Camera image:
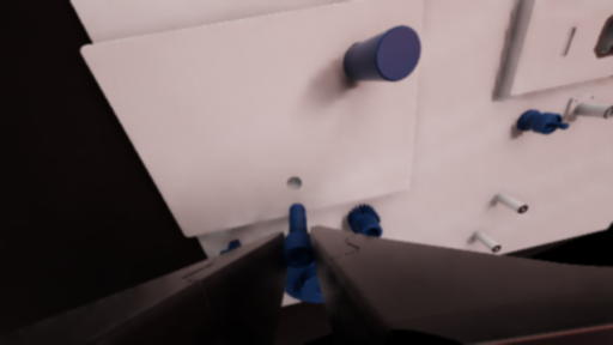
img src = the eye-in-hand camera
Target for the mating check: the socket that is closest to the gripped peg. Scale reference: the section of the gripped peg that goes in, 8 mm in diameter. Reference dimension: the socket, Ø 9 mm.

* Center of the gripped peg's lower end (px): (297, 209)
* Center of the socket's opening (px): (294, 183)
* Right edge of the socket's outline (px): (301, 182)
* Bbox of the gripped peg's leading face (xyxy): [289, 203, 305, 215]
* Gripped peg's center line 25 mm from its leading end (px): (299, 251)
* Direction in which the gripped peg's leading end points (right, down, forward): [-0.07, -0.49, 0.87]
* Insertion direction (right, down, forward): [-0.13, -0.42, 0.90]
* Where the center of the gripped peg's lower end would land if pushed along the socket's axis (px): (293, 186)
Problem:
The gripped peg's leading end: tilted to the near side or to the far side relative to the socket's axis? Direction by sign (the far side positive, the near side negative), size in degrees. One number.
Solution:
-4.1
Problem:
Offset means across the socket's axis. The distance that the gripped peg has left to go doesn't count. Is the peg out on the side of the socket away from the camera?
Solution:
Yes
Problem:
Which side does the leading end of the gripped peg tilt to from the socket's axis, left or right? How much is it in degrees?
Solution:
Right, 4.1°
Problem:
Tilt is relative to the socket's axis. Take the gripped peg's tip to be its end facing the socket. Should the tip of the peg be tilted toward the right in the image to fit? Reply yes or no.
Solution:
no
